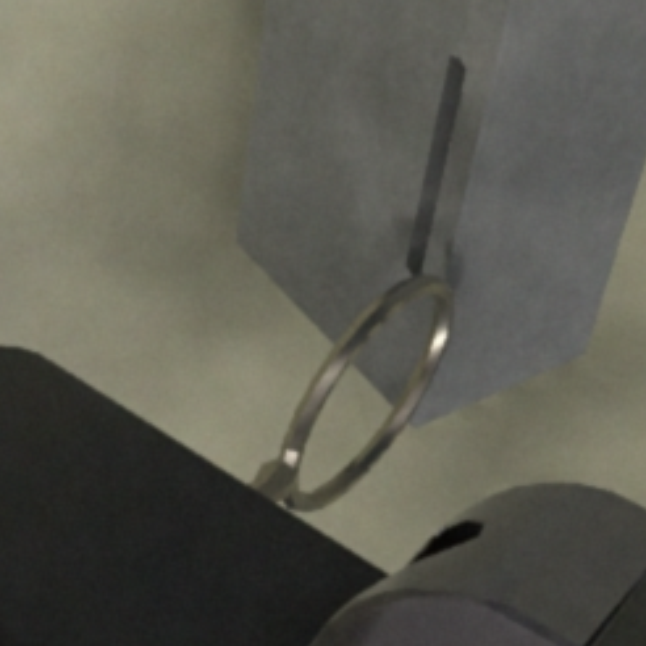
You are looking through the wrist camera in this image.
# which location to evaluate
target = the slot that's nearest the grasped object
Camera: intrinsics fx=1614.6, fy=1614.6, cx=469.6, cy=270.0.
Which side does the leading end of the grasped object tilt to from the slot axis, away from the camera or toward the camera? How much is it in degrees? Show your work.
If it were straight, the grasped object would be seen about 57° from end-on
It's seen about 32° from end-on
Its rear end leans 57 - 32 = 25° toward the camera, so its leading end points away from the camera
Final answer: 25 deg away
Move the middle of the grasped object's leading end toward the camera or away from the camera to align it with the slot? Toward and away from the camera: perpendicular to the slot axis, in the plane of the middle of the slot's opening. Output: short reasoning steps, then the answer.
Leading end at (433, 361), slot at (434, 172)
Gap along the axis ≈ 2.7 mm
Pushed straight in, it lands at (454, 353)
Its miss has a component of 43.4 px away from the camera
Scale that way ≈ 5.72 px/mm
Offset = 43.4 / 5.72 = 7.6 mm
Final answer: toward
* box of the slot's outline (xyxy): [404, 50, 467, 282]
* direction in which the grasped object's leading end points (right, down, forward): [0.45, -0.19, 0.87]
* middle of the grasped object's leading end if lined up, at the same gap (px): (412, 179)
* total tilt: 25 deg
